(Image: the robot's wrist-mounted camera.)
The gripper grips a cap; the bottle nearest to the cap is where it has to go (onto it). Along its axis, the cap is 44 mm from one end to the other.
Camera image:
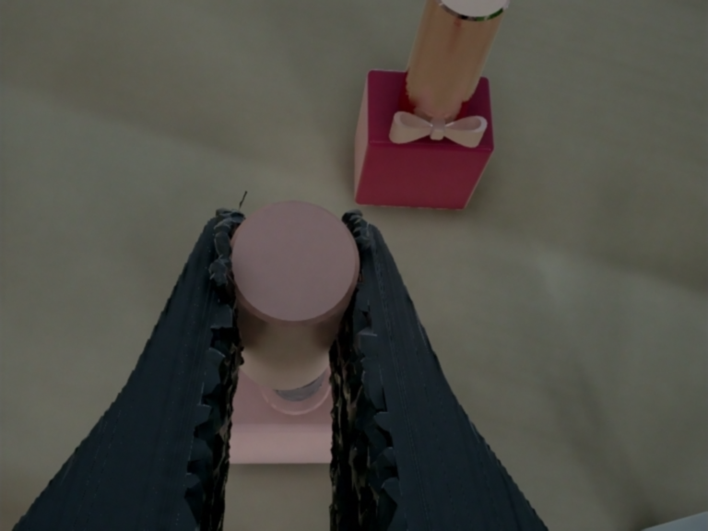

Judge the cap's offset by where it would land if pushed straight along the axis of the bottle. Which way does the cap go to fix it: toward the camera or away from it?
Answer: Away from the camera, 1.9 mm.
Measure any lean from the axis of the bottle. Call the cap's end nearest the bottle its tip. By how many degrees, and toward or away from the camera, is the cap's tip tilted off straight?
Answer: 6 degrees, away from the camera.
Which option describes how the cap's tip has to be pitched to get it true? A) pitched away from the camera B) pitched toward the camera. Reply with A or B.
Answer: B
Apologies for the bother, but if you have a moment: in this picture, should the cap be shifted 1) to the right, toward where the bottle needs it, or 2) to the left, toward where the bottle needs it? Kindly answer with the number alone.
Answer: 1
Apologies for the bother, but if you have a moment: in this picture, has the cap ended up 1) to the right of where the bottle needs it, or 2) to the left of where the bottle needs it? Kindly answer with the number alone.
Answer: 2
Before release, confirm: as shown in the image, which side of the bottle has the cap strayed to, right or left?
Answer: Left
